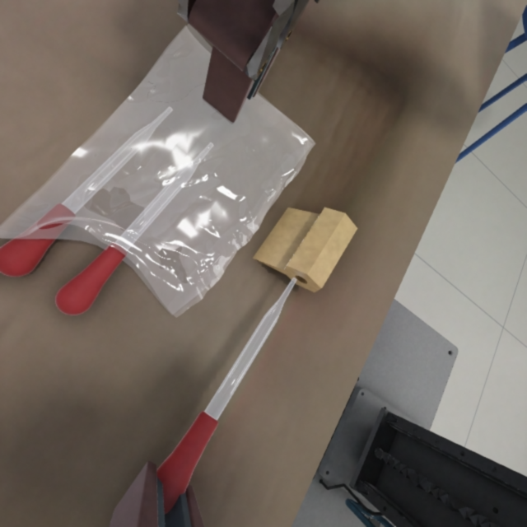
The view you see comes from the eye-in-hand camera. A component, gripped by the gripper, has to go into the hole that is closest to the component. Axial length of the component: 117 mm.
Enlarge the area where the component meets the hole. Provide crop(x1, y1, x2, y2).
crop(240, 240, 340, 340)
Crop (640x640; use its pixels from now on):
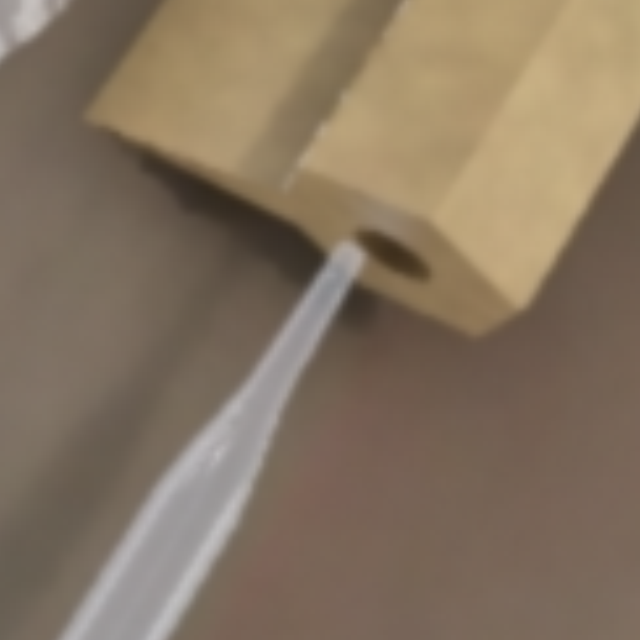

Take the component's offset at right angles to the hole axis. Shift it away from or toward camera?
Toward

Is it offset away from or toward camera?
Away

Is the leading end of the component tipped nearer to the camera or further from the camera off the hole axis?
further

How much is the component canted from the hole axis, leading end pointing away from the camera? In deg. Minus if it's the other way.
+7

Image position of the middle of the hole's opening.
(392, 254)

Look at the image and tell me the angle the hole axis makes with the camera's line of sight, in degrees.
72 degrees

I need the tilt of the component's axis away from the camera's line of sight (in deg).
66 degrees

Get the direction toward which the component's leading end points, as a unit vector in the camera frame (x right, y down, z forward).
[0.52, -0.75, 0.40]

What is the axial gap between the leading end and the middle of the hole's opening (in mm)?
1.0 mm

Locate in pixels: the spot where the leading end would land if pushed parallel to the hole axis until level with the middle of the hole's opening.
(357, 242)

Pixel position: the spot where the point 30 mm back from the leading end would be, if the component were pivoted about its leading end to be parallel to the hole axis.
(163, 548)

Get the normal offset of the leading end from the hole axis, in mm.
3.8 mm
